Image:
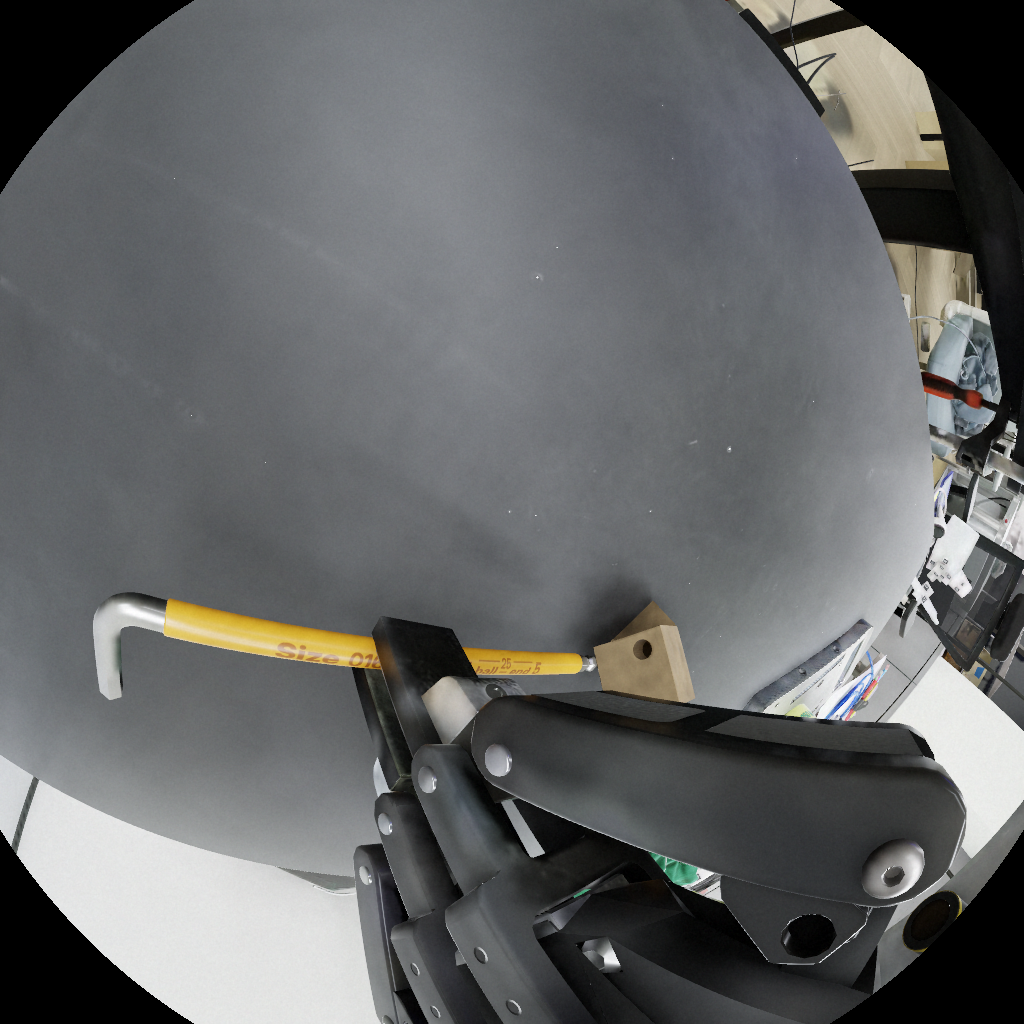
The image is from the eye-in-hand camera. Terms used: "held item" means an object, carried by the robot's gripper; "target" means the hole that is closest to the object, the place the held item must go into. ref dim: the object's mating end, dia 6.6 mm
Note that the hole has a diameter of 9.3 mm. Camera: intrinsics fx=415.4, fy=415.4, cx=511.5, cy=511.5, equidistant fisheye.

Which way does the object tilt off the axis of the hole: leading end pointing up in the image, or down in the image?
down
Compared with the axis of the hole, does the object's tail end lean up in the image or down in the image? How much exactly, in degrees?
2 degrees up
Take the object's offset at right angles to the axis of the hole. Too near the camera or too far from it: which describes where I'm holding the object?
Too far from it.
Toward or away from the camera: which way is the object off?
Away from the camera
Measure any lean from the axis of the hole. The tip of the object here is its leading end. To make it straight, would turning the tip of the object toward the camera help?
No
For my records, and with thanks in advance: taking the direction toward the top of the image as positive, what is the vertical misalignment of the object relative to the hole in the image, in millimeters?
-4.3 mm
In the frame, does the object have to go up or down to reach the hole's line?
It has to go up in the frame.
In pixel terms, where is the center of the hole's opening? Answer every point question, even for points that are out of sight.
(642, 649)
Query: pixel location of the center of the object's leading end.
(591, 663)
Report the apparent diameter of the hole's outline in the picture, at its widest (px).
21
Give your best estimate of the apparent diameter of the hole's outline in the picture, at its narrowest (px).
19
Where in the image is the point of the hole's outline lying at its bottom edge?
(642, 659)
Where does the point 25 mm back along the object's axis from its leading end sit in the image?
(551, 663)
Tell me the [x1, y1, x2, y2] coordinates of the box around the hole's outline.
[633, 639, 651, 659]
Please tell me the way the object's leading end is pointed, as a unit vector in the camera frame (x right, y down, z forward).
[0.70, 0.27, 0.66]
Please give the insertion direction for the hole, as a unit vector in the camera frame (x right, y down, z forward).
[0.65, 0.26, 0.72]
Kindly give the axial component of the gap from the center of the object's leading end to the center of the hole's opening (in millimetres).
31.1
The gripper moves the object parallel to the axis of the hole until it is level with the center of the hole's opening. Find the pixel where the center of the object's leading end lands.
(625, 660)
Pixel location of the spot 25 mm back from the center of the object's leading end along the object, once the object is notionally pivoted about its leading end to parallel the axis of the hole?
(555, 665)
